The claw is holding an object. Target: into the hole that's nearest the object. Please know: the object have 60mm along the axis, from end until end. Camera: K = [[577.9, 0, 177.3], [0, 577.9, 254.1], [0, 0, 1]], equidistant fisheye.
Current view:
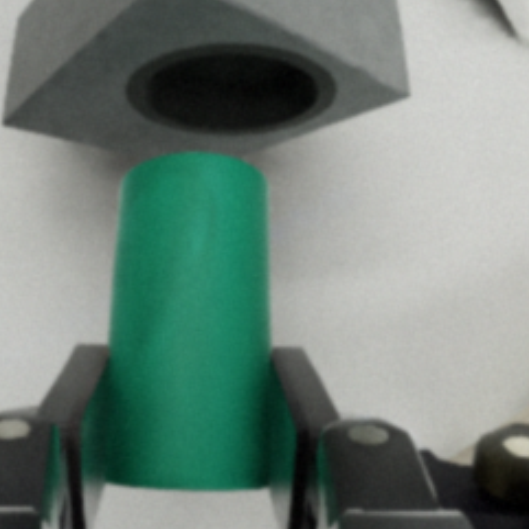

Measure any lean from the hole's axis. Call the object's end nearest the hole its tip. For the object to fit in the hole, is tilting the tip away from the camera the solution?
No
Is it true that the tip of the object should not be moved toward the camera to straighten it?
No
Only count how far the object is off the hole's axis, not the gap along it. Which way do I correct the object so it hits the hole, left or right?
right
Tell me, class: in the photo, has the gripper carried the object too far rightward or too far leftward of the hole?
It has carried it too far leftward.
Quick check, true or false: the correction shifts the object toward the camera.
True
